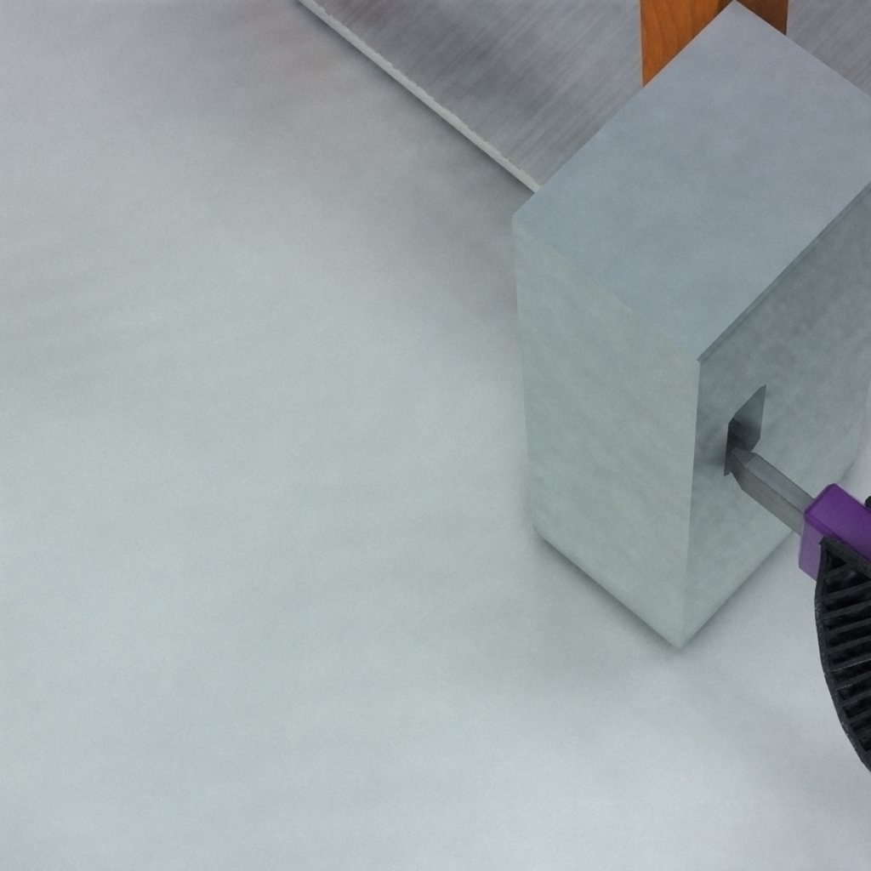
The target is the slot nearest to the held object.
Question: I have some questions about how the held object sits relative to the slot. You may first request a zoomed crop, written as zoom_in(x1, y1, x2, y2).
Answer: zoom_in(610, 340, 850, 580)
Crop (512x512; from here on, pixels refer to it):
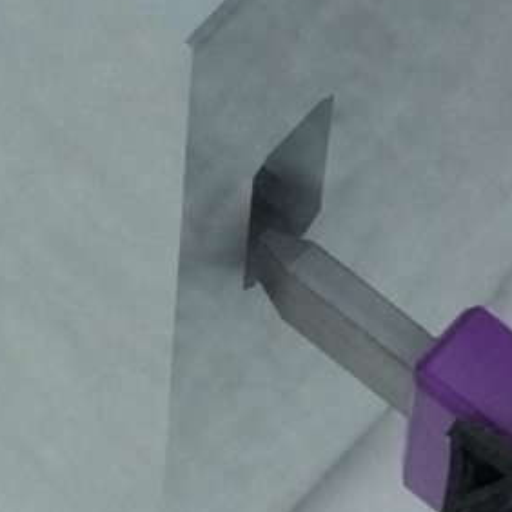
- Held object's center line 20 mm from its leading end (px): (452, 403)
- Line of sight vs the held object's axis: 76 degrees

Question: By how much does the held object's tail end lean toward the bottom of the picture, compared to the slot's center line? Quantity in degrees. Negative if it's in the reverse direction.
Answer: 0
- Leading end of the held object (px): (260, 251)

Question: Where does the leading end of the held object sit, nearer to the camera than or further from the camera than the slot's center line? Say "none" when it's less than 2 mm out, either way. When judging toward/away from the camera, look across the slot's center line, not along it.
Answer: none

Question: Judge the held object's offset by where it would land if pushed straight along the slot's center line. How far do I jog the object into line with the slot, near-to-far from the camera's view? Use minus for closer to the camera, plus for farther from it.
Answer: -1.5 mm
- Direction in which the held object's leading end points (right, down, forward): [-0.73, -0.60, 0.33]
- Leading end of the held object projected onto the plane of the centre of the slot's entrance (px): (253, 245)

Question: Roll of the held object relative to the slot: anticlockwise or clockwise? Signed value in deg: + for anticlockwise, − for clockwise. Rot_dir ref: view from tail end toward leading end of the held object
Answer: 1
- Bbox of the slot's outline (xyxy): [241, 85, 335, 299]
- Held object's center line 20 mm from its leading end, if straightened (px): (452, 402)
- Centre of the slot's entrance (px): (287, 194)
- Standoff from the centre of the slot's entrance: 0.7 mm
